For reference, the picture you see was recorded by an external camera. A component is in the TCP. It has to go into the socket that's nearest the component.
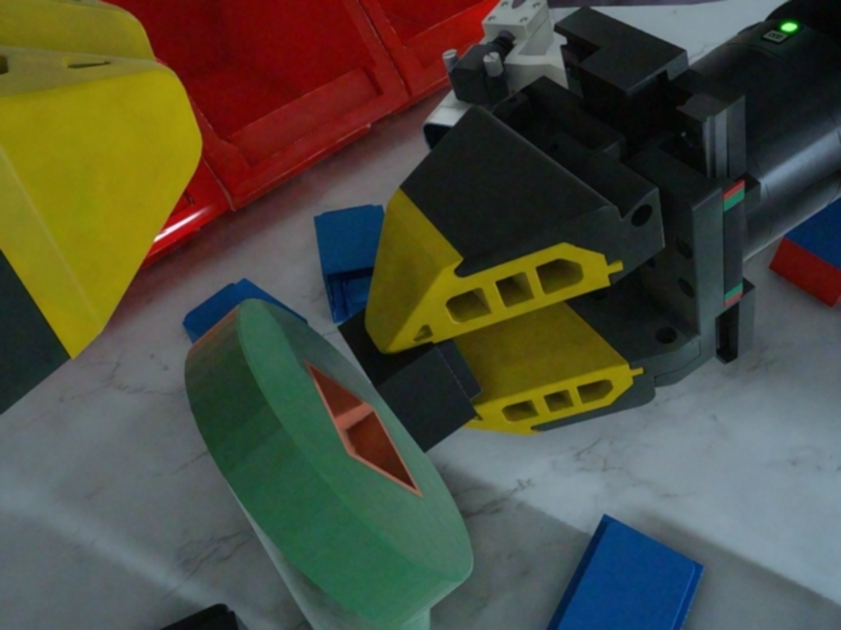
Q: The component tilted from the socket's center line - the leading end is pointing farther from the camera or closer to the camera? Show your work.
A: If it were straight, the component would be seen about 78° from end-on
It's seen about 88° from end-on
Its tail end leans 88 - 78 = 10° farther from the camera, so its leading end points closer to the camera
=> Closer
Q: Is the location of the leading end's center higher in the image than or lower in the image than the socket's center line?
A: Higher
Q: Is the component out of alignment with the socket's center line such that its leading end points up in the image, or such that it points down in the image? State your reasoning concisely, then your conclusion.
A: Leading end at (379, 389)
20 mm back along its center line: (436, 349)
If it were straight, that would be at (432, 344)
The difference has a component of 6.1 px down in the image
At about 3.49 px/mm, that's 6.1 / 3.49 = 1.7 mm
Its tail end leans asin(1.7 / 20) = 5° that way, so its leading end points up in the image
=> Up
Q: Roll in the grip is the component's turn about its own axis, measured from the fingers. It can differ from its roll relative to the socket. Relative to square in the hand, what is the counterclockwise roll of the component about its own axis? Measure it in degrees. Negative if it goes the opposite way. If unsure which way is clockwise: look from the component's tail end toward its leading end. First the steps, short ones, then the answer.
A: Across its leading end, its midline runs from (354, 355) to (402, 420)
Square in the fingers, that would run from (356, 360) to (399, 415)
So it's rolled about 8° clockwise
=> -8
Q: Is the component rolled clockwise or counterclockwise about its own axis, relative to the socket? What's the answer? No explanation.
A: Clockwise
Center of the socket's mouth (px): (363, 427)
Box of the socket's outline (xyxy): [308, 364, 417, 490]
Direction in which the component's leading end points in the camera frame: [-0.82, 0.57, -0.07]
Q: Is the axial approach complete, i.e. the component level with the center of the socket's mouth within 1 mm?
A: No
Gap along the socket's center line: 10.8 mm
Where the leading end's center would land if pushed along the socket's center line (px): (351, 413)
